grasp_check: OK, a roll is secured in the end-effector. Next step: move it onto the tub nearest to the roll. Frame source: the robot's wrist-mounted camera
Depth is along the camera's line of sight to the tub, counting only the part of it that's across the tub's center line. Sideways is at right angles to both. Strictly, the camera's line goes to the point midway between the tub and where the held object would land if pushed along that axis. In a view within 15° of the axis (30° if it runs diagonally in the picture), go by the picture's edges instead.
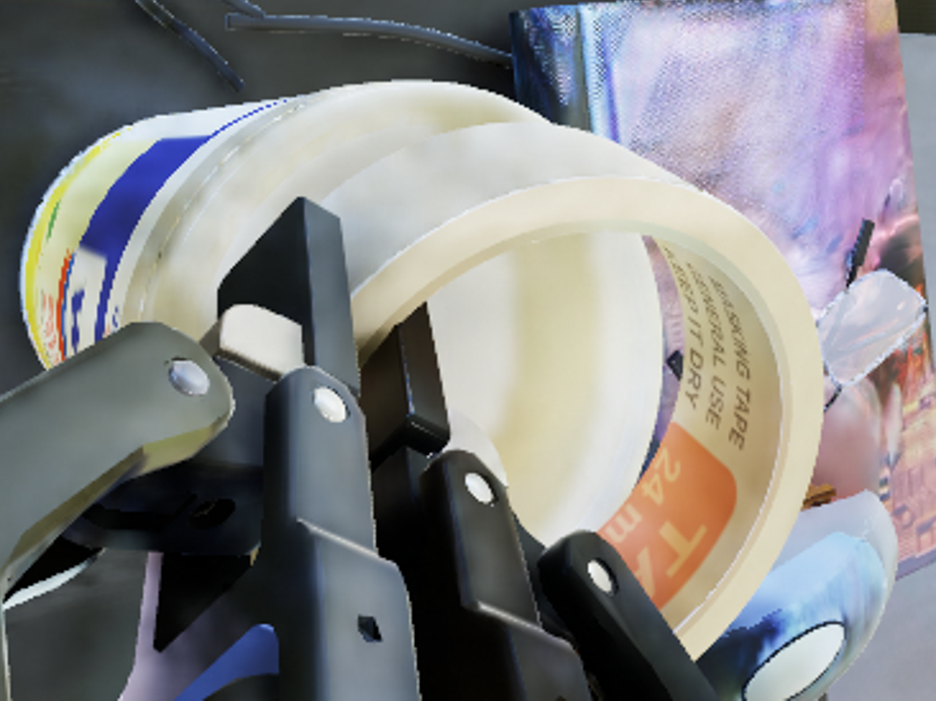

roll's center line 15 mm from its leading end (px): [522, 437]
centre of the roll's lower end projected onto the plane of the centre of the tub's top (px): [434, 374]
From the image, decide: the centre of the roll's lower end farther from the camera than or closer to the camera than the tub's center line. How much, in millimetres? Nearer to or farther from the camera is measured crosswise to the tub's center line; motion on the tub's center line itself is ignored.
0.7 mm farther
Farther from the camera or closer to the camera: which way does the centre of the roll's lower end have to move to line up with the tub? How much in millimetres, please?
0.7 mm closer
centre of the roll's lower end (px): [485, 394]
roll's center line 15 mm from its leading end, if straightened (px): [528, 411]
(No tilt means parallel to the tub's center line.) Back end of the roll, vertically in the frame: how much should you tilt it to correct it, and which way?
16°, up
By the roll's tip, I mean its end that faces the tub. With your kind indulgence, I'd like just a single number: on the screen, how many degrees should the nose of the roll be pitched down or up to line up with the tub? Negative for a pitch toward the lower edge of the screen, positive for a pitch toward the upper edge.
-16°
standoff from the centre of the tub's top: 20.7 mm
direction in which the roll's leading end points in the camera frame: [-0.36, -0.23, 0.91]
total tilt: 17 degrees
